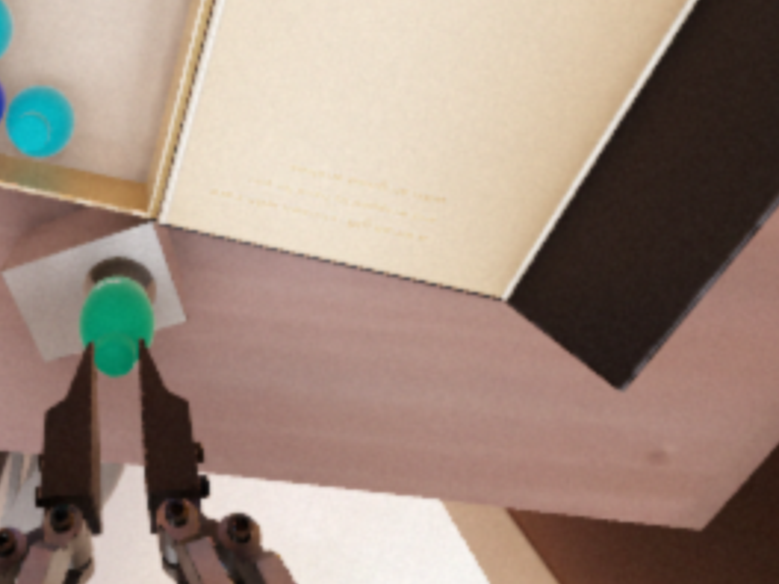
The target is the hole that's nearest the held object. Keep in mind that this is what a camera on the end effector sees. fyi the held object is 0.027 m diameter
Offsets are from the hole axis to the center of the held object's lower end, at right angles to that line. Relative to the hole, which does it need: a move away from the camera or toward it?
away
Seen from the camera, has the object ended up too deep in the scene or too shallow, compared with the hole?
Too shallow
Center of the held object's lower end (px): (118, 302)
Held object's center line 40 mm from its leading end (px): (114, 358)
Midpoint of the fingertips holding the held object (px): (114, 342)
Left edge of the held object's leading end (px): (87, 300)
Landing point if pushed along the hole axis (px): (120, 282)
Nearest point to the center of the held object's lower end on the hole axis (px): (117, 312)
